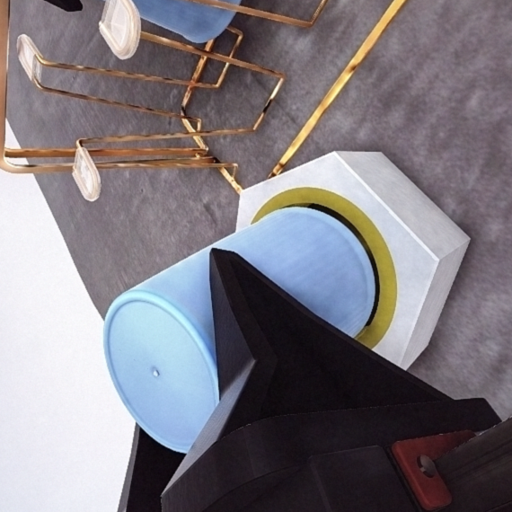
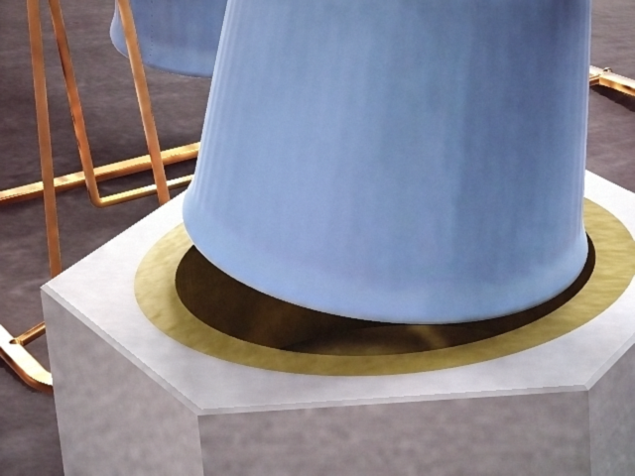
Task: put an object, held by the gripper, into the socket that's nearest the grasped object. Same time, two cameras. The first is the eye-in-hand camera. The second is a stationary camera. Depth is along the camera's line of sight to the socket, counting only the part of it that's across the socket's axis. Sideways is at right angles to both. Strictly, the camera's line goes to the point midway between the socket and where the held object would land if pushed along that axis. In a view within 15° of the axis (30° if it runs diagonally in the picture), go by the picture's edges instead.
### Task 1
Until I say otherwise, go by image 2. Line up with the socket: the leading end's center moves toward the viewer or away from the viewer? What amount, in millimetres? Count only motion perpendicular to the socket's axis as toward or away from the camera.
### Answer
0 mm
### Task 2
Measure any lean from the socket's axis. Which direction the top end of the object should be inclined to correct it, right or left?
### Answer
It should be inclined to the left.
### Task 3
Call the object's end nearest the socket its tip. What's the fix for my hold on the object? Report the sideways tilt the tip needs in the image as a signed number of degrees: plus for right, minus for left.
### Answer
10°
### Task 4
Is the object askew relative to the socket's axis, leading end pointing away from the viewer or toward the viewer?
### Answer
Away
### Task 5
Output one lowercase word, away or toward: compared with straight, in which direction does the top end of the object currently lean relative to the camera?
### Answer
toward
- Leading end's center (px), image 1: [299, 280]
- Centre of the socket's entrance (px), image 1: [306, 277]
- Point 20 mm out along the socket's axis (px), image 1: [285, 286]
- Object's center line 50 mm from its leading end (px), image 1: [251, 311]
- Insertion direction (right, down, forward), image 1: [0.70, -0.20, 0.69]
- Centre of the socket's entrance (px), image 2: [384, 262]
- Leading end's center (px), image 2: [384, 227]
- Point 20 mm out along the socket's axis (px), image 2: [378, 172]
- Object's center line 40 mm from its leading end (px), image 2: [405, 47]
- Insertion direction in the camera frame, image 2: [0.07, 0.92, 0.40]
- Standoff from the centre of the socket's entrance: 8 mm
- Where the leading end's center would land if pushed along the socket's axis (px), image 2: [386, 262]
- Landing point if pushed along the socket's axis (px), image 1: [307, 277]
